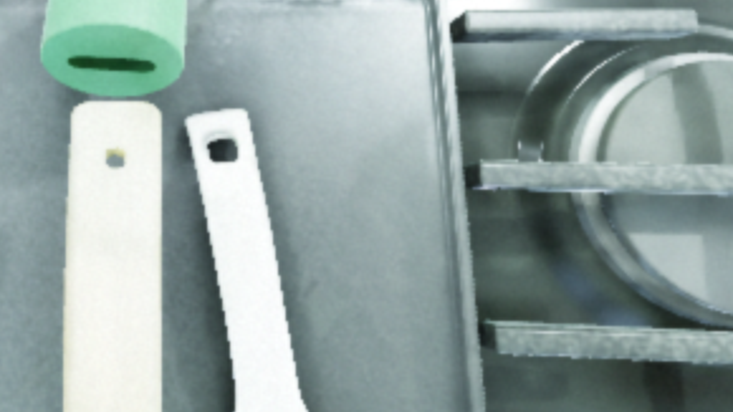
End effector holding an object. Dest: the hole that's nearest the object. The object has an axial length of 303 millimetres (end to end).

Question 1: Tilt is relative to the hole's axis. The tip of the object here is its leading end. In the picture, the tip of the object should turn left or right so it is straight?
right
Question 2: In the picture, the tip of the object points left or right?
left
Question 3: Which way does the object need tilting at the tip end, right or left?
Right
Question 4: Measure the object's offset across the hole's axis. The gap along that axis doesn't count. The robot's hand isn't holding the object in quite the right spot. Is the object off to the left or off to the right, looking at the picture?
It's off to the right.
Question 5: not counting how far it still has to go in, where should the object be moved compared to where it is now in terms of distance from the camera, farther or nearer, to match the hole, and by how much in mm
farther, 6 mm
